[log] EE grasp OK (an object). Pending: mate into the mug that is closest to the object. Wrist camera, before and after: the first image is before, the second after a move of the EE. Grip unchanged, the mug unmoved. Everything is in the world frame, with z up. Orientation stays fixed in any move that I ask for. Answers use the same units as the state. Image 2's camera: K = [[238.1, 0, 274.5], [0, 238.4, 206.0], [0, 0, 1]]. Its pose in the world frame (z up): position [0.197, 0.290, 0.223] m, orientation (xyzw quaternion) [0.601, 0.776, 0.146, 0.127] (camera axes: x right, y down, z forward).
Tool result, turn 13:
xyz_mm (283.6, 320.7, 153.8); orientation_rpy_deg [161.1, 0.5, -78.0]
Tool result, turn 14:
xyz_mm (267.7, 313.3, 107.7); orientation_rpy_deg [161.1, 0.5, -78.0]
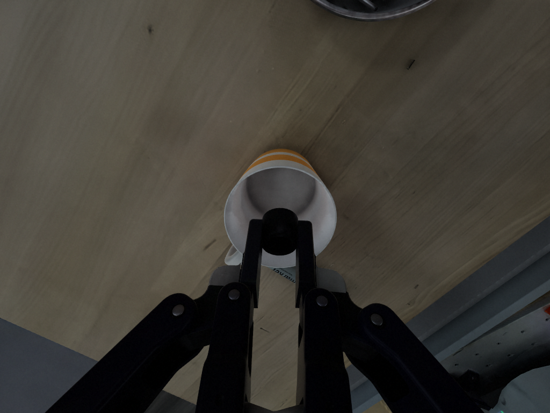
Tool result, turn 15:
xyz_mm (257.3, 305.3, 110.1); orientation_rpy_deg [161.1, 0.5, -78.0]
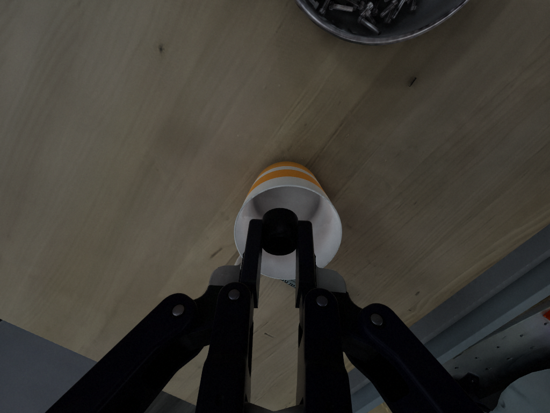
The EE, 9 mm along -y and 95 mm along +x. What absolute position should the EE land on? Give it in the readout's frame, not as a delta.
(352.3, 296.3, 110.1)
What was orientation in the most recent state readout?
[161.1, 0.5, -78.0]
